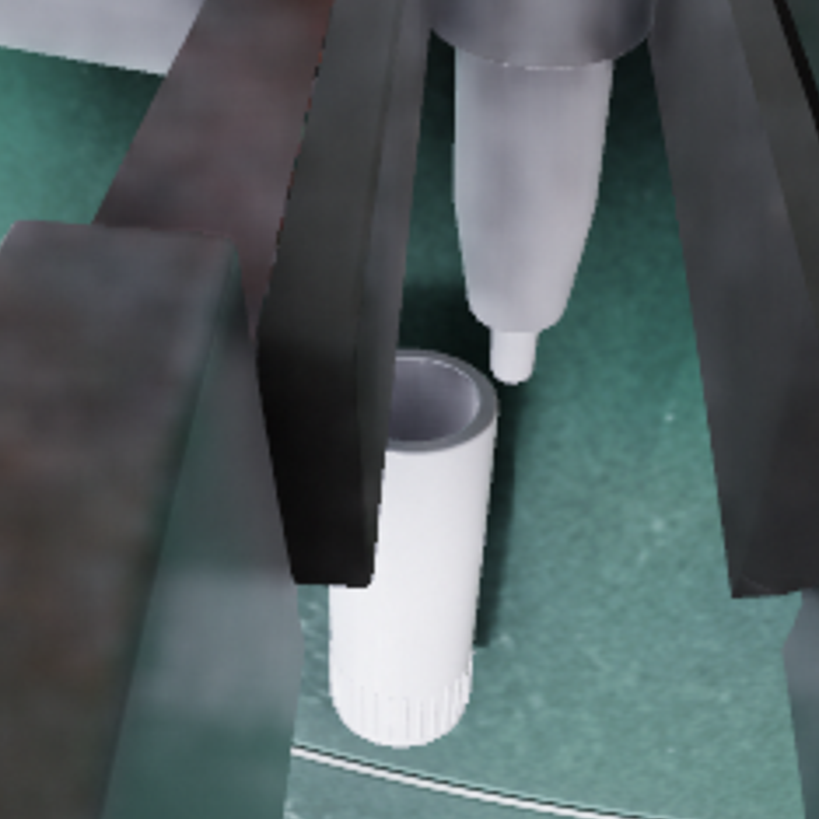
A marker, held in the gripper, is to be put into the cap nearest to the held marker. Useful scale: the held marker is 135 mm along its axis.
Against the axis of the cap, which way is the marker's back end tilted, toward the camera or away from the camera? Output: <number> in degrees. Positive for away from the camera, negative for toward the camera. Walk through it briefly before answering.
Leading end at (511, 378)
20 mm back along its center line: (526, 172)
If it were straight, that would be at (531, 154)
The difference has a component of 15.9 px toward the camera
At about 6.49 px/mm, that's 15.9 / 6.49 = 2.4 mm
Its back end leans asin(2.4 / 20) = 7° that way, so its leading end points away from the camera
Final answer: -7

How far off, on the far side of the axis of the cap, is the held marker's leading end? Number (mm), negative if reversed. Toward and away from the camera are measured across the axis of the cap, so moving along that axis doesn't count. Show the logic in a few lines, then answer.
Leading end at (511, 378), cap at (411, 397)
Gap along the axis ≈ 6.1 mm
Pushed straight in, it lands at (505, 436)
Its miss has a component of 32.5 px toward the camera
Scale that way ≈ 7.5 px/mm
Offset = 32.5 / 7.5 = 4.3 mm
Final answer: -4.3

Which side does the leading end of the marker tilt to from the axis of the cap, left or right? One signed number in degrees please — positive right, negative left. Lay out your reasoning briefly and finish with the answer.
Leading end at (511, 378)
20 mm back along its center line: (526, 172)
If it were straight, that would be at (531, 154)
The difference has a component of 4.9 px left
At about 14.28 px/mm, that's 4.9 / 14.28 = 0.3 mm
Its back end leans asin(0.3 / 20) = 1° that way, so its leading end points right
Final answer: +1
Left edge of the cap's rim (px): (344, 392)
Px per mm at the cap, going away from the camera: 7.3
